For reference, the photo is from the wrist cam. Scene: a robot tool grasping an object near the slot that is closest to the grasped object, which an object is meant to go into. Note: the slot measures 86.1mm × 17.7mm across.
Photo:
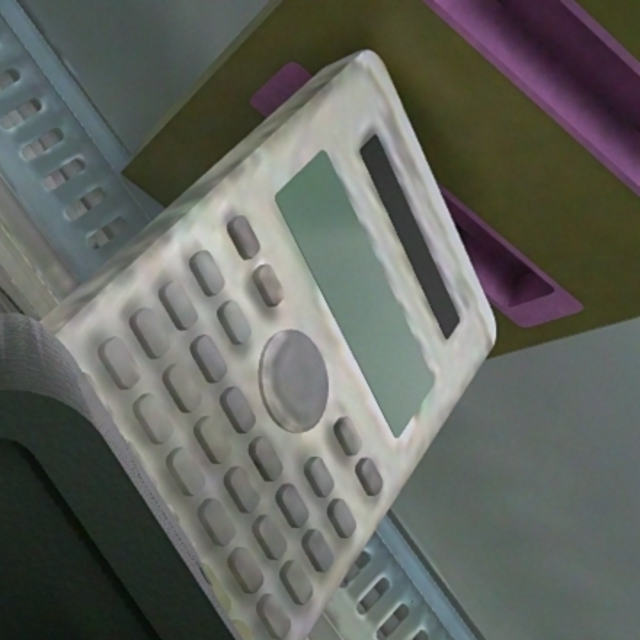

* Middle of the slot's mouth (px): (417, 205)
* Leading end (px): (421, 201)
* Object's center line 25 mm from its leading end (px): (378, 252)
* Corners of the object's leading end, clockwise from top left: (336, 70), (381, 49), (500, 324), (455, 331)
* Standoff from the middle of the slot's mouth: 11 mm
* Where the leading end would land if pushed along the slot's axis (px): (437, 168)
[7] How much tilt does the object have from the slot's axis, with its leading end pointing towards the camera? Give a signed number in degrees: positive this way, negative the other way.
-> -18
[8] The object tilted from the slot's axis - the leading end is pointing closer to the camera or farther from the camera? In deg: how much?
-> 18 deg farther
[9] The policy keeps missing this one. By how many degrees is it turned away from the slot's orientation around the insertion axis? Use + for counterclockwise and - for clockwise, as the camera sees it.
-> -16°
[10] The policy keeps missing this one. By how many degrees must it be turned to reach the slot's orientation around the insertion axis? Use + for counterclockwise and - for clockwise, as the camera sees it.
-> 16°
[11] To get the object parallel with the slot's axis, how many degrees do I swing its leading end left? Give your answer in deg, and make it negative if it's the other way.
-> +8
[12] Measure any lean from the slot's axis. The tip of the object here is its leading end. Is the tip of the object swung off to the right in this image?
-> Yes.
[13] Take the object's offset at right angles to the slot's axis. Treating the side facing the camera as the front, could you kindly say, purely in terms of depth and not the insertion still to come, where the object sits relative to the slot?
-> In front of it
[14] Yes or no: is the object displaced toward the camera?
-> Yes
